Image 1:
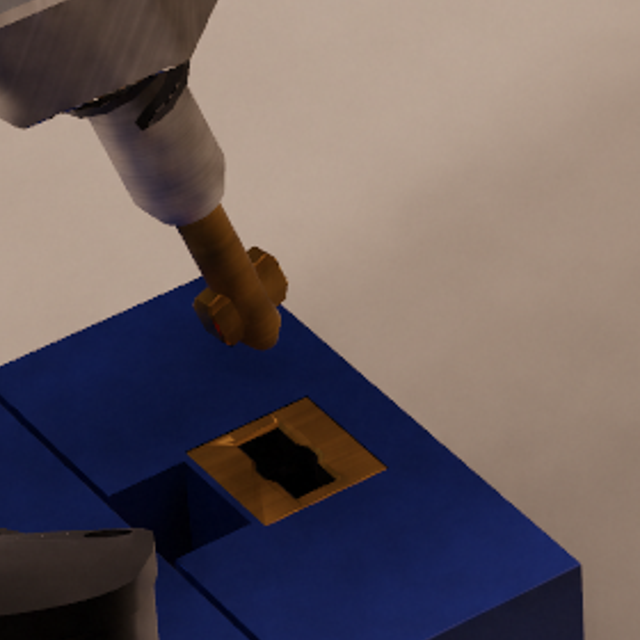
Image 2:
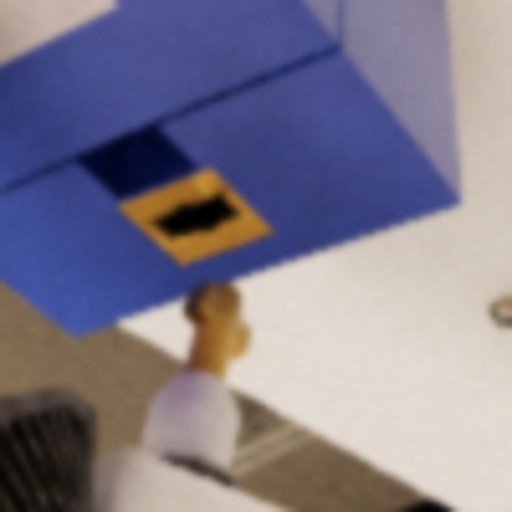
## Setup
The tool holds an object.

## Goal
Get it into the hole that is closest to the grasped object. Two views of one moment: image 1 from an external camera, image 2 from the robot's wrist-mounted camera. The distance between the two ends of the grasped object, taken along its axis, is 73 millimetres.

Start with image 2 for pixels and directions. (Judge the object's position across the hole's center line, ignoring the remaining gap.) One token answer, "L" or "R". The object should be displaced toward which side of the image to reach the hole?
L
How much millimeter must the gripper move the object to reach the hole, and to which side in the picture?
5.2 mm to the left
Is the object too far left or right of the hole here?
right
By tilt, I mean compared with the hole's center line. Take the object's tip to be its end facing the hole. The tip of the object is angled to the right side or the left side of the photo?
It is angled to the right side.
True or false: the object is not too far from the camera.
True
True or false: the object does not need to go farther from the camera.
False
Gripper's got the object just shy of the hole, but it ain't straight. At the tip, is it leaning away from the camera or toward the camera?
Away
